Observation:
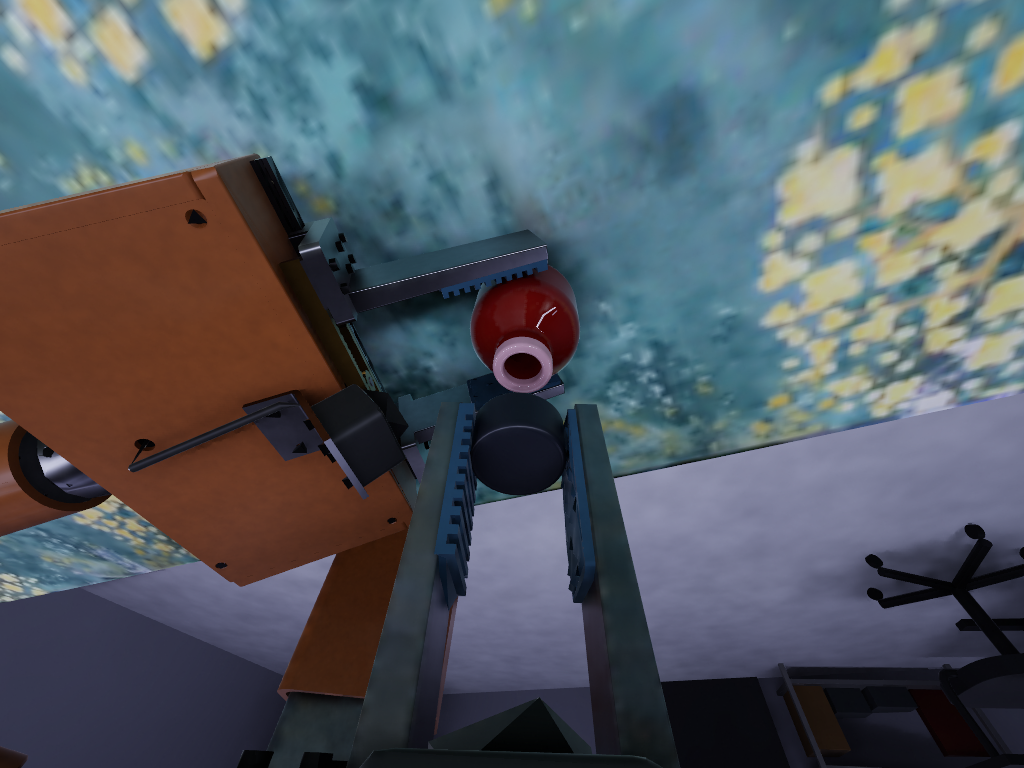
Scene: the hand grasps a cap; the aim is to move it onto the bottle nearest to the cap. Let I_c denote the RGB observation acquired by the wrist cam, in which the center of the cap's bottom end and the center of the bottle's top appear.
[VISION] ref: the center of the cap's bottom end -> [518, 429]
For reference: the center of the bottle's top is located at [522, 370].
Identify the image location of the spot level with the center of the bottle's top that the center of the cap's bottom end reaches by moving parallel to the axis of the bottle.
[522, 363]
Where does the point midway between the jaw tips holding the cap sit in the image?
[518, 432]
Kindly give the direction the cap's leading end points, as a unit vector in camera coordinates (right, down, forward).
[0.03, -0.53, 0.85]
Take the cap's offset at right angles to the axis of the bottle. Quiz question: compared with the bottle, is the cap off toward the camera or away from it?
Toward it
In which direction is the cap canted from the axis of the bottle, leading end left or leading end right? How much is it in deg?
1.2 deg left
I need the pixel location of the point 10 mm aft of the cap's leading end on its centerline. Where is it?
[517, 453]
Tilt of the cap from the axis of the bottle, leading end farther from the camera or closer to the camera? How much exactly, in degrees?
6.4 deg farther
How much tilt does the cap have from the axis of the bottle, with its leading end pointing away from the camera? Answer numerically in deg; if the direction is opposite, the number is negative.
6.4
